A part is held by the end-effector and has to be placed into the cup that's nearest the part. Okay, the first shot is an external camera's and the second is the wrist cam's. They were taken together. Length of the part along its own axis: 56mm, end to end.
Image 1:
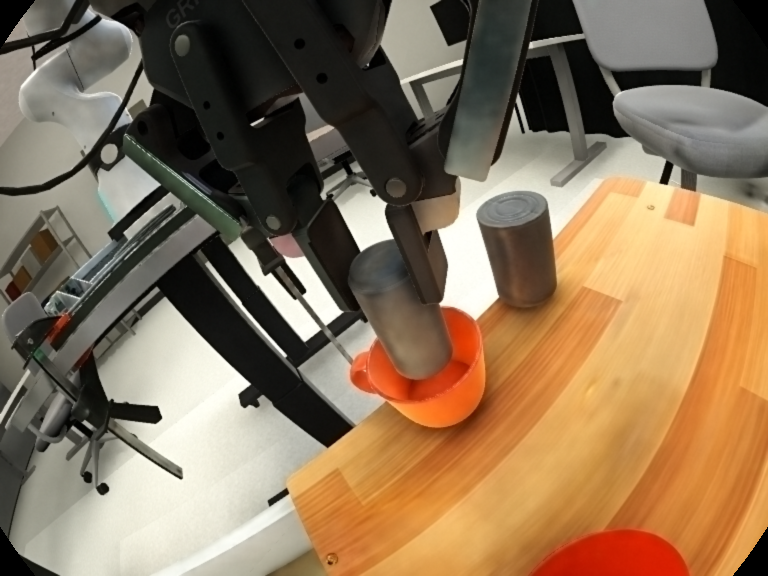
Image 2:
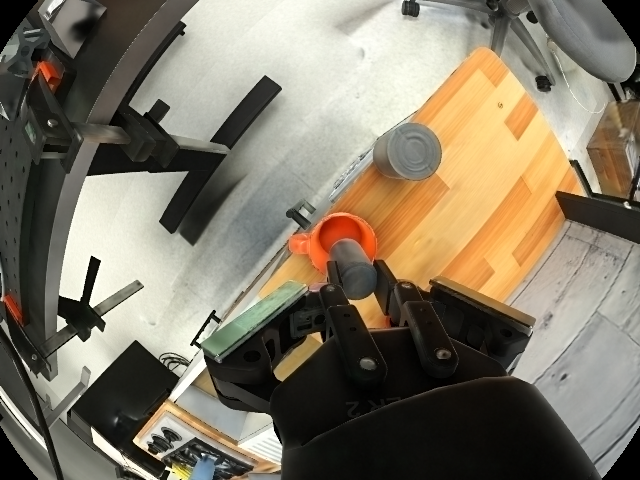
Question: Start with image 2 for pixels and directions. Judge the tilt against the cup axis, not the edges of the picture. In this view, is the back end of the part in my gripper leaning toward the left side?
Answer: No
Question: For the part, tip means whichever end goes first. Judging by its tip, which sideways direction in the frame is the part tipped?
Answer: Left
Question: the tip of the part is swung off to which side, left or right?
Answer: left
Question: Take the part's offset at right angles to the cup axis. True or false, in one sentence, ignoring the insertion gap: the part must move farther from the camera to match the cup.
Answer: False, it must not move farther from the camera.
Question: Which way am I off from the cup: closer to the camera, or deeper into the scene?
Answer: Deeper into the scene.
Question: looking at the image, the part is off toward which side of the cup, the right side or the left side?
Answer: the right side
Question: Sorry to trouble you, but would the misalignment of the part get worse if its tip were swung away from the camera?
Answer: No
